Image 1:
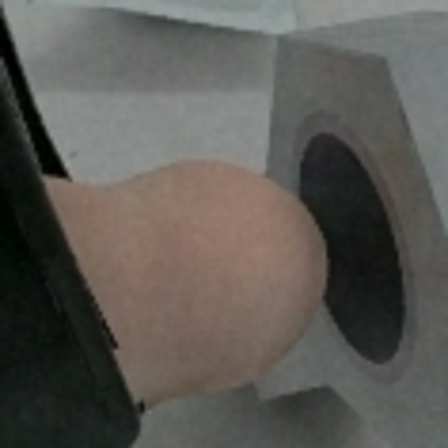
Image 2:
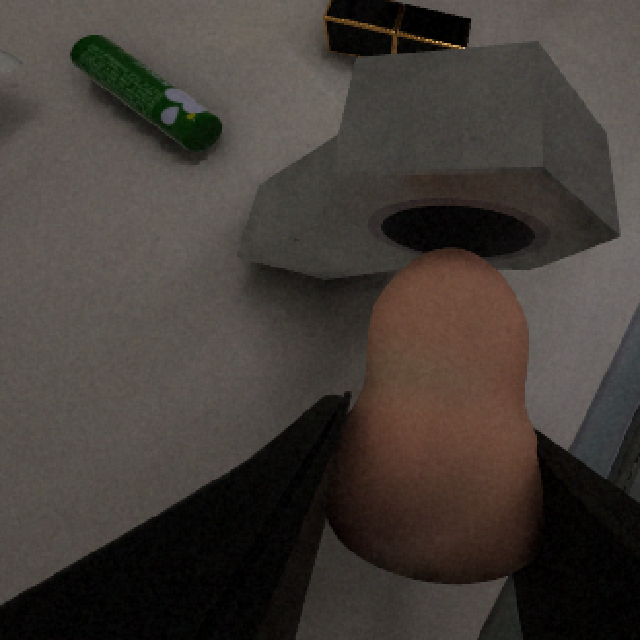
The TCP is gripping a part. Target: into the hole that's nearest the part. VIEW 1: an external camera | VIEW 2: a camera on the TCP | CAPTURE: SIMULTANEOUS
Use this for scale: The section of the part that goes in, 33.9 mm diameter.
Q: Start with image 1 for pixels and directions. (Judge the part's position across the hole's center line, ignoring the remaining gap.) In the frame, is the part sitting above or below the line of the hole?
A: Above

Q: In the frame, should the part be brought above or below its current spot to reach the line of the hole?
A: Below

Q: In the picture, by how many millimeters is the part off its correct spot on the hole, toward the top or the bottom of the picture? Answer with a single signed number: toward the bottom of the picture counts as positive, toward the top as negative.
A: -1.8 mm
